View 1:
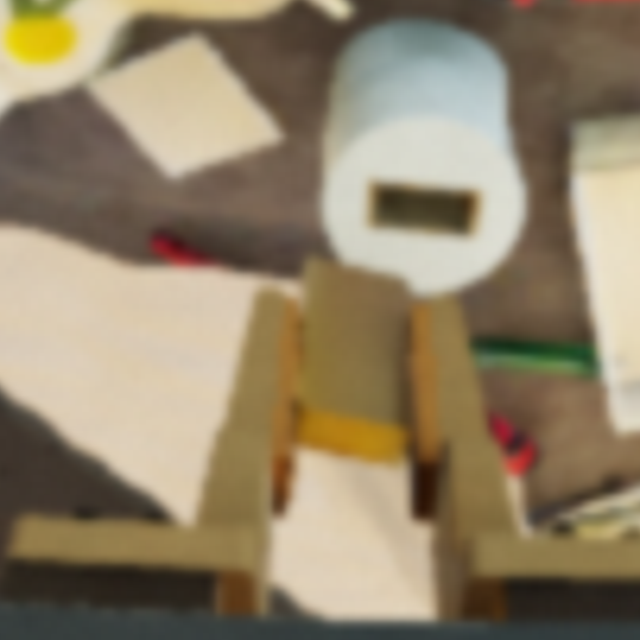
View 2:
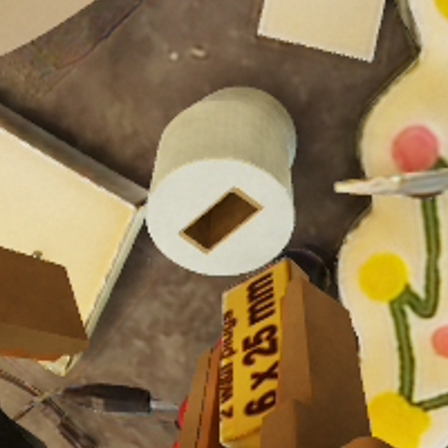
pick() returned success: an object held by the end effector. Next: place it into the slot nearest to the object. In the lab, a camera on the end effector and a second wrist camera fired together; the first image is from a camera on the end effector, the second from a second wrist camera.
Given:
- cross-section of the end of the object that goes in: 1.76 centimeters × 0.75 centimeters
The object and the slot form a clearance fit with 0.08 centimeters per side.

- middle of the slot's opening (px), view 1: (423, 209)
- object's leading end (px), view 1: (353, 284)
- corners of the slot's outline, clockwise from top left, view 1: (376, 183), (476, 193), (469, 234), (370, 225)
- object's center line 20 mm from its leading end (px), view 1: (354, 353)
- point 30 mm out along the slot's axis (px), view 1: (431, 293)
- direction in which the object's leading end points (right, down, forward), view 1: [-0.05, -0.57, 0.82]
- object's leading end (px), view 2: (264, 281)
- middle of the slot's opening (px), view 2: (219, 221)
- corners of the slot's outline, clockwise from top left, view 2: (182, 232), (232, 189), (258, 209), (207, 250)
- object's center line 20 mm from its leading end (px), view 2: (266, 349)
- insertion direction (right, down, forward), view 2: [0.02, -0.40, 0.92]
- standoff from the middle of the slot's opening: 32.7 mm
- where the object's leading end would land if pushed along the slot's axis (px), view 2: (262, 195)
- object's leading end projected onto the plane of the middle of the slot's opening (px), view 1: (354, 193)
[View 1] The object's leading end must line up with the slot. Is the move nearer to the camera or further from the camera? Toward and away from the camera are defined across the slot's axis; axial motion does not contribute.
further
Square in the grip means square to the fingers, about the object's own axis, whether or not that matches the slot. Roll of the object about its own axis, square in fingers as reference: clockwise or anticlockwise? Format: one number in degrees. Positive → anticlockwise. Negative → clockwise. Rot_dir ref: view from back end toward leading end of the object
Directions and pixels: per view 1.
-12.4
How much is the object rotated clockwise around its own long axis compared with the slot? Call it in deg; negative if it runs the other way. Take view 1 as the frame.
9.3
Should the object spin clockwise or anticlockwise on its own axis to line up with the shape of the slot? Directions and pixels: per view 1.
anticlockwise
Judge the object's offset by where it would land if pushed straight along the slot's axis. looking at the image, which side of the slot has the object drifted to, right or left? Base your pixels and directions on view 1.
left
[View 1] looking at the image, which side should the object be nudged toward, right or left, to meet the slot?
right
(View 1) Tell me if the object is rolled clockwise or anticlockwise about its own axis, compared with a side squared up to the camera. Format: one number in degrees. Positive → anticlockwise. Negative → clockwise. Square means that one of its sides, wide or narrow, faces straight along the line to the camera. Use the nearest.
-15.7
